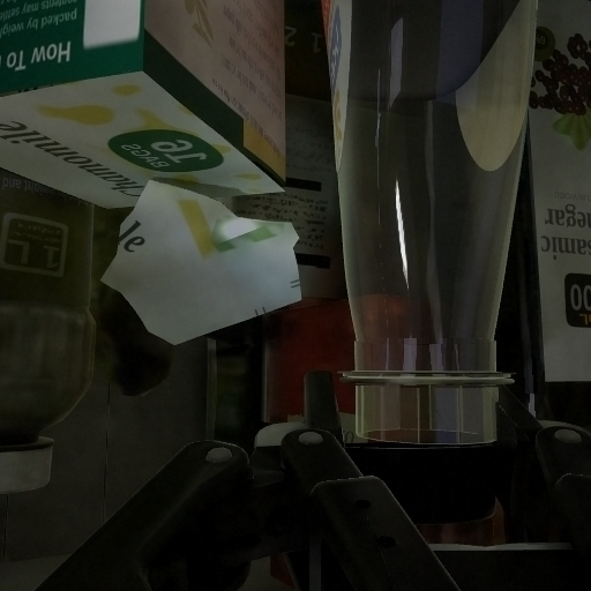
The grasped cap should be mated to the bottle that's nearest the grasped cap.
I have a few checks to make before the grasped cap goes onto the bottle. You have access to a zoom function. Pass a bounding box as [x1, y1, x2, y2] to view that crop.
[241, 241, 591, 591]
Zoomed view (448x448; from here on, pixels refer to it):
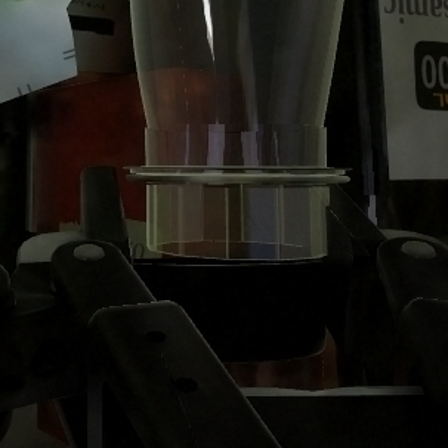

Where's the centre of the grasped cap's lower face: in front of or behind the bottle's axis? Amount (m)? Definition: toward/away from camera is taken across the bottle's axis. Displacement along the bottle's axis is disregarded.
Unclear from this view: probably between 0.0060 m in front and 0.0060 m behind. I'd look again from closer, or from another side.

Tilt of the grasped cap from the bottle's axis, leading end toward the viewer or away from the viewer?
away

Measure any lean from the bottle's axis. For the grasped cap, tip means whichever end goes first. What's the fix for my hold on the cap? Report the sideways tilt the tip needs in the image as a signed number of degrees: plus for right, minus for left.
2°

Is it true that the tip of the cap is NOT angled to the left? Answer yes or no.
no

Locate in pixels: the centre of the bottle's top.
[235, 249]

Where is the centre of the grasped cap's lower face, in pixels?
[214, 259]

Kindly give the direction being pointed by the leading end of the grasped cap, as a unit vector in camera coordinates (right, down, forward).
[-0.01, -0.98, 0.20]

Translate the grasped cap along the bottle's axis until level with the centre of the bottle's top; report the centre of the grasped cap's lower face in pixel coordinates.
[214, 248]

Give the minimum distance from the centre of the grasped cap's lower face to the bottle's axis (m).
0.0041
